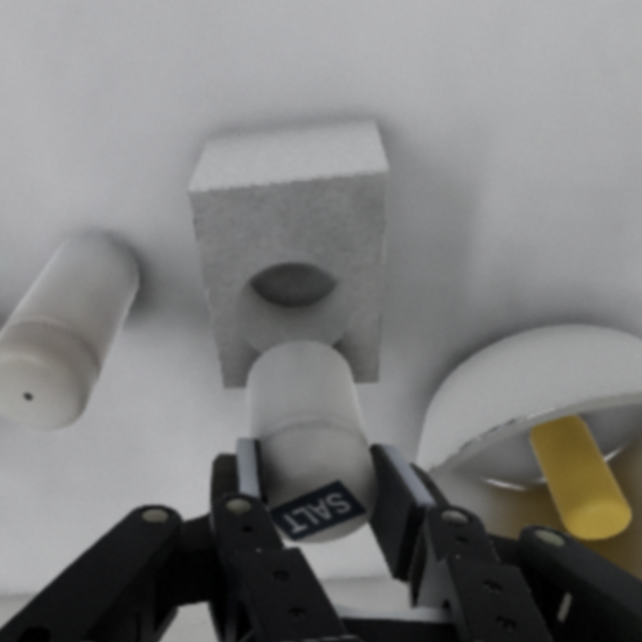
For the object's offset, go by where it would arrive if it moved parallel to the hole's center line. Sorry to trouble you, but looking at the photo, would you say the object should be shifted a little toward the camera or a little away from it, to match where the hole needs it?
toward
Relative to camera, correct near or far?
Near
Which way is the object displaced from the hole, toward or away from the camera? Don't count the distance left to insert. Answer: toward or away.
away
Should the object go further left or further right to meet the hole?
left
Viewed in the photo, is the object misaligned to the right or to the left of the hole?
Right
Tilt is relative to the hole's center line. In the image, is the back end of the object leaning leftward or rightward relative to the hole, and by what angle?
Rightward, 5°
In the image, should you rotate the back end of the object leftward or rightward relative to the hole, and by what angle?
Leftward, 5°
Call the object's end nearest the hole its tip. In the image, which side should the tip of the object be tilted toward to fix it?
Right
